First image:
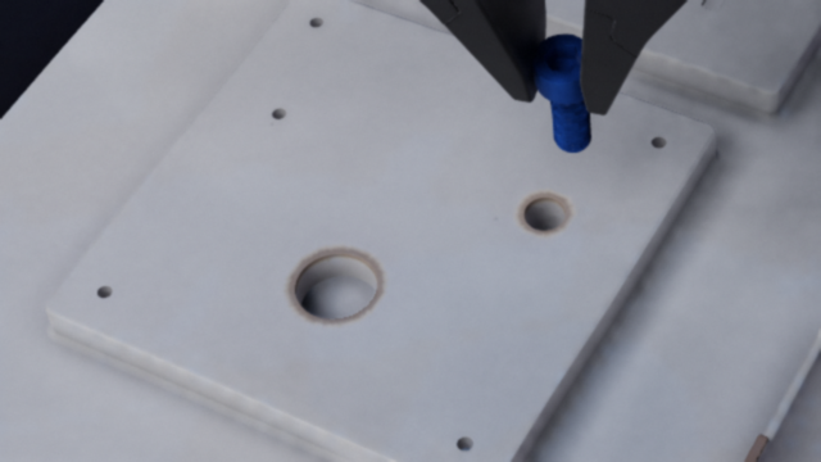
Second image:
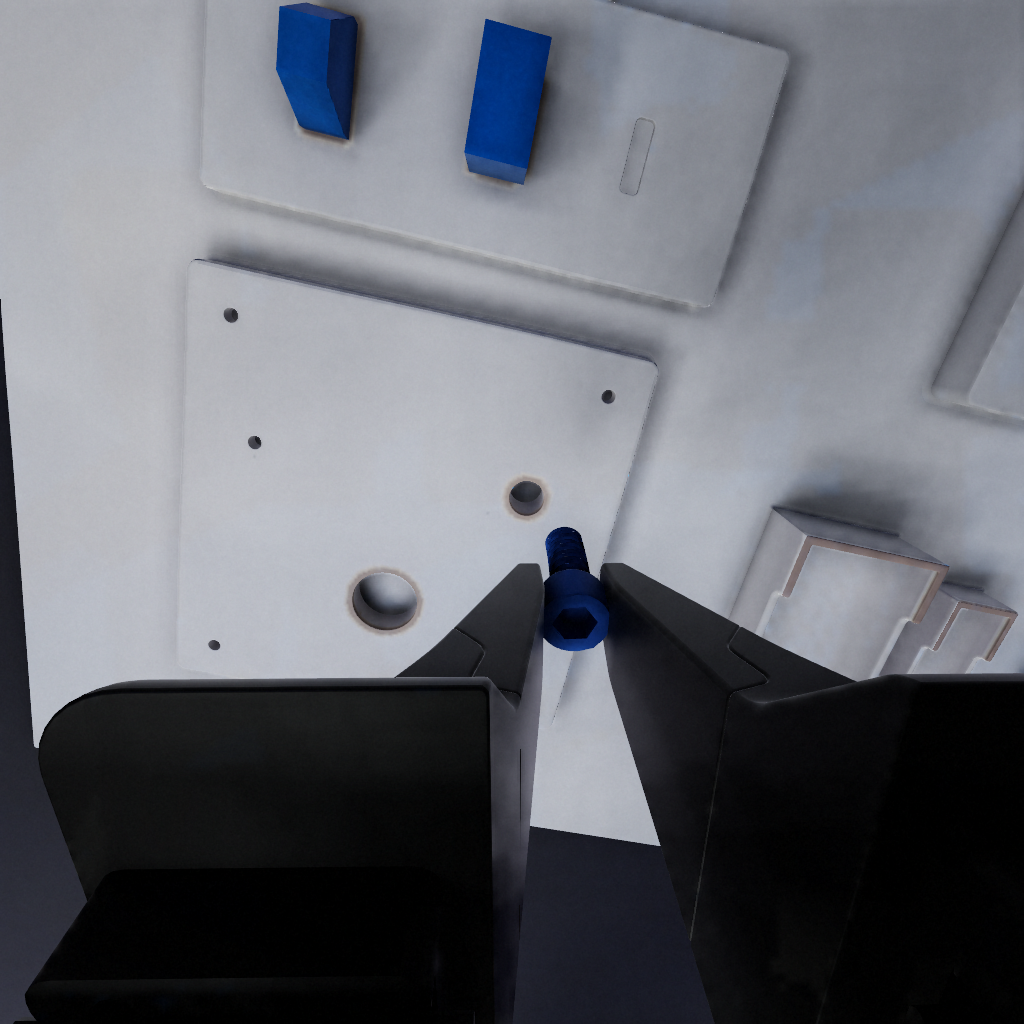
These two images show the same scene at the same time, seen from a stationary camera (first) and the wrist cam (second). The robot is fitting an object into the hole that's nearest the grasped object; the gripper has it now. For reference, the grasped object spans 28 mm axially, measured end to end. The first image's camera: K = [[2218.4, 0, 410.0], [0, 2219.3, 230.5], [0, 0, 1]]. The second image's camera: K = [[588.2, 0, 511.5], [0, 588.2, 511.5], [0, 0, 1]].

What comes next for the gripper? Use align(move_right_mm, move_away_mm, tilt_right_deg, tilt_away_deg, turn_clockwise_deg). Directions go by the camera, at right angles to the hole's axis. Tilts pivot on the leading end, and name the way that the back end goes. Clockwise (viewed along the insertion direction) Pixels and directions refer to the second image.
align(-7.0, -1.5, 2, -6, 0)
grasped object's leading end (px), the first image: (572, 137)
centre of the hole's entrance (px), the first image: (544, 213)
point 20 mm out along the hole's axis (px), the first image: (541, 153)
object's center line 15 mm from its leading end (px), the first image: (567, 95)
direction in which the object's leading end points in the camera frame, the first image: [0.13, 0.54, 0.83]
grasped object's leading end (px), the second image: (563, 541)
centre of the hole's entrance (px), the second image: (526, 498)
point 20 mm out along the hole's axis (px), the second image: (529, 527)
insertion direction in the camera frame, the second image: [-0.01, -0.35, 0.94]
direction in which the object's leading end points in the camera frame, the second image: [0.01, -0.45, 0.89]
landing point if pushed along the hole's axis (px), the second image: (554, 499)
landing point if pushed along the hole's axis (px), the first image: (575, 220)
